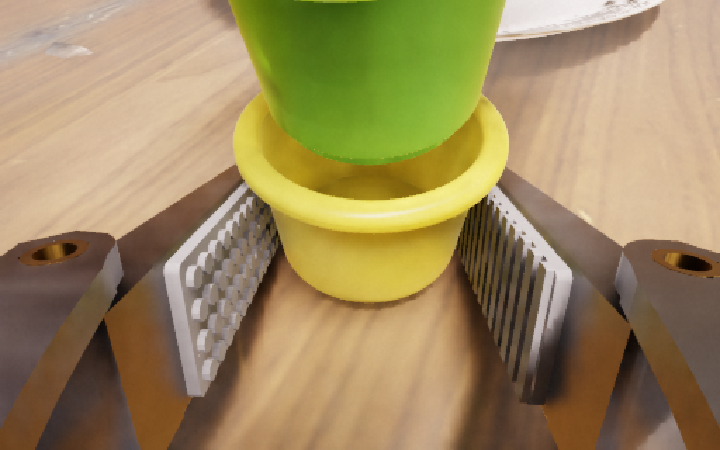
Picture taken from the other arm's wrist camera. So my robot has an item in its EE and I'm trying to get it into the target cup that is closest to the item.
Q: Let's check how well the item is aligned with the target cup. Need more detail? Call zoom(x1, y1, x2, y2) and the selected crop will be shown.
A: zoom(190, 0, 560, 370)
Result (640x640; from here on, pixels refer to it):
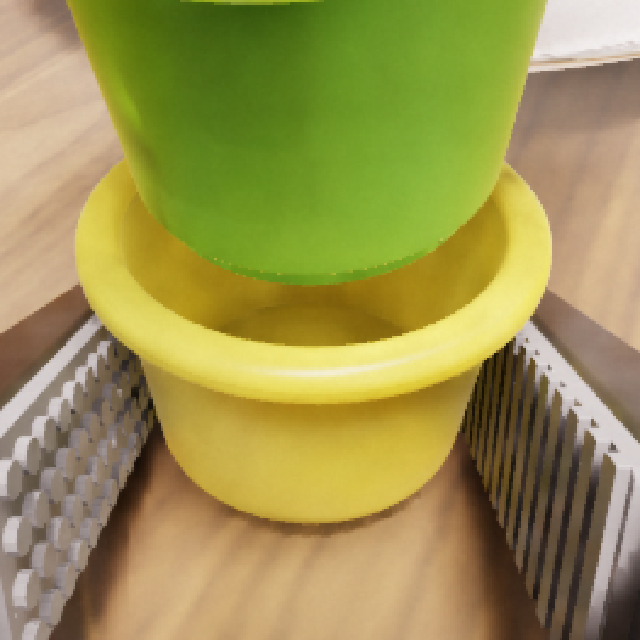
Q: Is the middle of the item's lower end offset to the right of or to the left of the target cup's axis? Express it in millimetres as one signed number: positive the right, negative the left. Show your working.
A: Lower end at (317, 167), target cup at (312, 207)
Gap along the axis ≈ 4.7 mm
Pushed straight in, it lands at (316, 204)
Its miss has a component of 3.6 px to the right
Scale that way ≈ 8.6 px/mm
Offset = 3.6 / 8.6 = 0.4 mm
Answer: +0.4
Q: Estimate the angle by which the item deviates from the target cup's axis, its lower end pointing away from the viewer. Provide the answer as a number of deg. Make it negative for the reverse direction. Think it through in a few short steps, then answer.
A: Lower end at (317, 167)
10 mm back along its center line: (313, 86)
If it were straight, that would be at (318, 79)
The difference has a component of 5.8 px toward the viewer
At about 4.44 px/mm, that's 5.8 / 4.44 = 1.3 mm
Its top leans asin(1.3 / 10) = 7° that way, so its lower end points away from the viewer
Answer: +7
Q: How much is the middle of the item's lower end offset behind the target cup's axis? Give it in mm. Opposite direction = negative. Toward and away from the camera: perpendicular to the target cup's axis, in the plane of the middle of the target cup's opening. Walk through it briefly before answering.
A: Lower end at (317, 167), target cup at (312, 207)
Gap along the axis ≈ 4.7 mm
Pushed straight in, it lands at (316, 204)
Its miss has a component of 3.2 px away from the viewer
Scale that way ≈ 4.85 px/mm
Offset = 3.2 / 4.85 = 0.7 mm
Answer: +0.7
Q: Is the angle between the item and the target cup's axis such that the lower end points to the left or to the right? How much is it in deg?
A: right, 3°
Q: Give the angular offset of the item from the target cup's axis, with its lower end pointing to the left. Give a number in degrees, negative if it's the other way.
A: -3
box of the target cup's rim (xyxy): [115, 114, 511, 341]
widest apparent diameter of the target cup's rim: 396 px
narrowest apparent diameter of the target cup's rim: 227 px
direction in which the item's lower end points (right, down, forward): [0.06, 0.58, 0.81]
